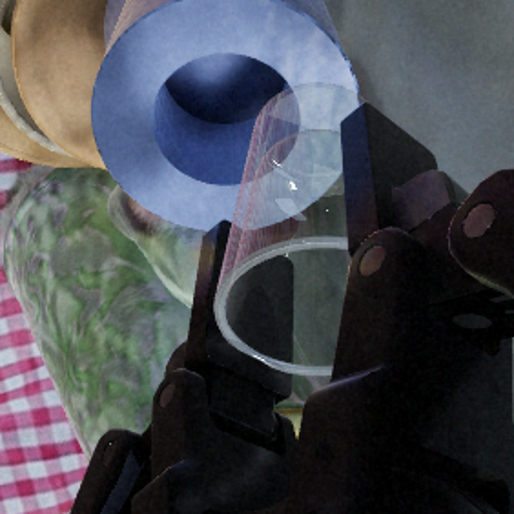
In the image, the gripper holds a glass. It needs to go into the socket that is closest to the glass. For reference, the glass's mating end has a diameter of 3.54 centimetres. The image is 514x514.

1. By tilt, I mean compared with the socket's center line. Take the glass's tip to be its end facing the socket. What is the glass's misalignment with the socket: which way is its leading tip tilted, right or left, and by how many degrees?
Right, 7 degrees

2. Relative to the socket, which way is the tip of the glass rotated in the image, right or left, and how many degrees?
Right, 7 degrees

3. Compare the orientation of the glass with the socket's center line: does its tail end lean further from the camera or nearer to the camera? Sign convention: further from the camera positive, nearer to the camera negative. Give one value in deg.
7

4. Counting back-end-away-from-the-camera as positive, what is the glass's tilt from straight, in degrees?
7 degrees

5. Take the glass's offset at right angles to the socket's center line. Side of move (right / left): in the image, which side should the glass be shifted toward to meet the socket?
Left

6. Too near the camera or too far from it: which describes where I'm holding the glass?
Too far from it.

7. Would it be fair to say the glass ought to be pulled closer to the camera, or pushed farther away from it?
pulled
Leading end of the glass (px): (317, 132)
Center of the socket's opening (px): (226, 122)
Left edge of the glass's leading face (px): (254, 136)
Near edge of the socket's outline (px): (214, 53)
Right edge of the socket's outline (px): (300, 112)
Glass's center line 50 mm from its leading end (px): (320, 291)
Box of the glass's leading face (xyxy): [254, 79, 379, 180]
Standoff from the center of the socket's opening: 5.2 mm
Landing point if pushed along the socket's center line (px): (314, 122)
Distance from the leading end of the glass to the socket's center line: 21.6 mm
